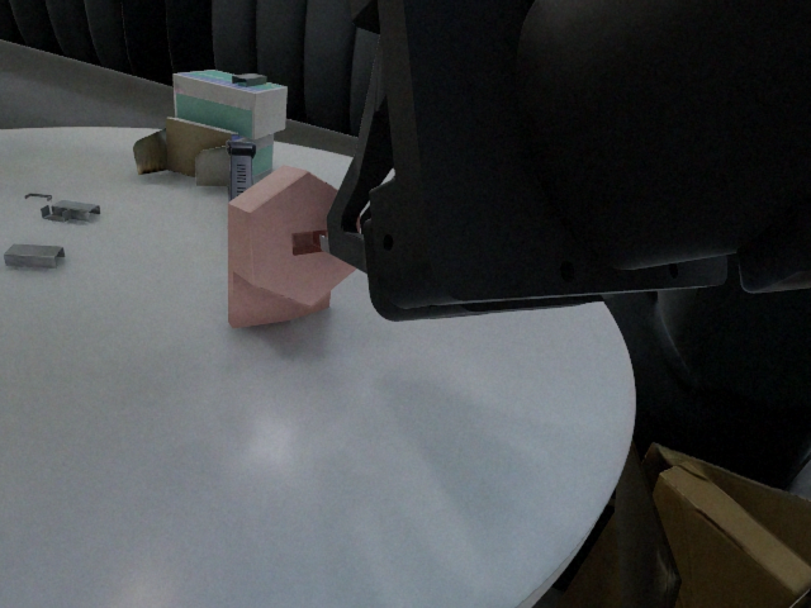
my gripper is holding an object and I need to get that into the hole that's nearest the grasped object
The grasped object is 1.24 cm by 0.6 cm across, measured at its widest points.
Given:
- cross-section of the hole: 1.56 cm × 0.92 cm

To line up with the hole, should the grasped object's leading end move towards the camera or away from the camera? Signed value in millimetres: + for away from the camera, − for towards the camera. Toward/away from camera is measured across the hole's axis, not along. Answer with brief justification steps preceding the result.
Leading end at (334, 239), hole at (309, 242)
Gap along the axis ≈ 20.2 mm
Pushed straight in, it lands at (309, 228)
Its miss has a component of 5.8 px towards the camera
Scale that way ≈ 2.17 px/mm
Offset = 5.8 / 2.17 = 2.7 mm
=> 2.7
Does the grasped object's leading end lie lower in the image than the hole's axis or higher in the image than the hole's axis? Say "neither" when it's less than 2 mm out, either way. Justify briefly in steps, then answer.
Leading end at (334, 239), hole at (309, 242)
Gap along the axis ≈ 20.2 mm
Pushed straight in, it lands at (309, 228)
Its miss has a component of 12.5 px up in the image
Scale that way ≈ 2.46 px/mm
Offset = 12.5 / 2.46 = 5.1 mm
=> higher
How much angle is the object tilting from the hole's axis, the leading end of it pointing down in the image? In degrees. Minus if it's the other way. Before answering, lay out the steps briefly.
Leading end at (334, 239)
10 mm back along its center line: (348, 245)
If it were straight, that would be at (349, 245)
The difference has a component of 0.6 px down in the image
At about 2.78 px/mm, that's 0.6 / 2.78 = 0.2 mm
Its back end leans asin(0.2 / 10) = 1° that way, so its leading end points up in the image
=> -1
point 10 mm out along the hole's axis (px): (321, 248)
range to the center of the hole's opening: 20.8 cm
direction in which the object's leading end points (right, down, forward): [-0.60, -0.33, 0.73]
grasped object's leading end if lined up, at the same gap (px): (335, 254)
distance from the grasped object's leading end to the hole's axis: 5.7 mm
